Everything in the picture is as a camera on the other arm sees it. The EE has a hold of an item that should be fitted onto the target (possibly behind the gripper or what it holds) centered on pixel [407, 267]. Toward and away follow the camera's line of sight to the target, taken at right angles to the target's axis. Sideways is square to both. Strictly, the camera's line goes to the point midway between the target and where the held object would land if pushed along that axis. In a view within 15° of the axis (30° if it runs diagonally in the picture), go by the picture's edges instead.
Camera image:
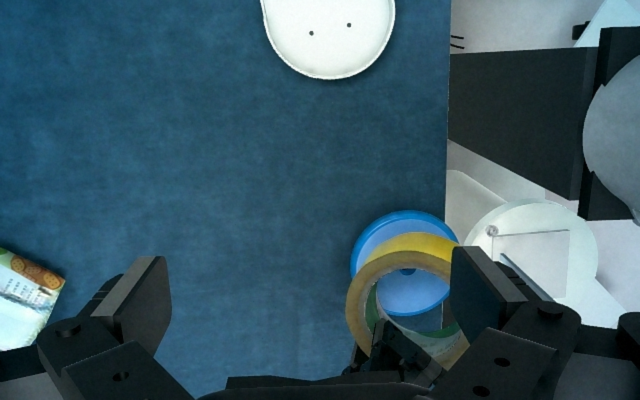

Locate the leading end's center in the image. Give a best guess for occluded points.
(420, 291)

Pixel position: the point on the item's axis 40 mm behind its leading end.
(413, 311)

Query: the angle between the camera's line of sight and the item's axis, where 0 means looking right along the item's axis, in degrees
24°

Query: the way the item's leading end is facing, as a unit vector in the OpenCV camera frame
[0.33, -0.21, 0.92]

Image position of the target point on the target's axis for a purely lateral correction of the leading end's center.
(420, 291)

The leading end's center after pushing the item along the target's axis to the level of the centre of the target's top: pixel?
(407, 267)

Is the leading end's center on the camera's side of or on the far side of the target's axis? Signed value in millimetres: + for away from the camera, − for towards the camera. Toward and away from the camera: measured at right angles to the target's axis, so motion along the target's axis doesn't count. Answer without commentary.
0.2

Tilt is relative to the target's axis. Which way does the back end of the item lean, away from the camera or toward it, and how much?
Toward the camera, 13 degrees.

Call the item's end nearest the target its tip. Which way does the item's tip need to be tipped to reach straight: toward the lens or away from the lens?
Toward the lens, by 13°.

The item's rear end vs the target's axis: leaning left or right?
Left

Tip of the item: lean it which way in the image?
Left
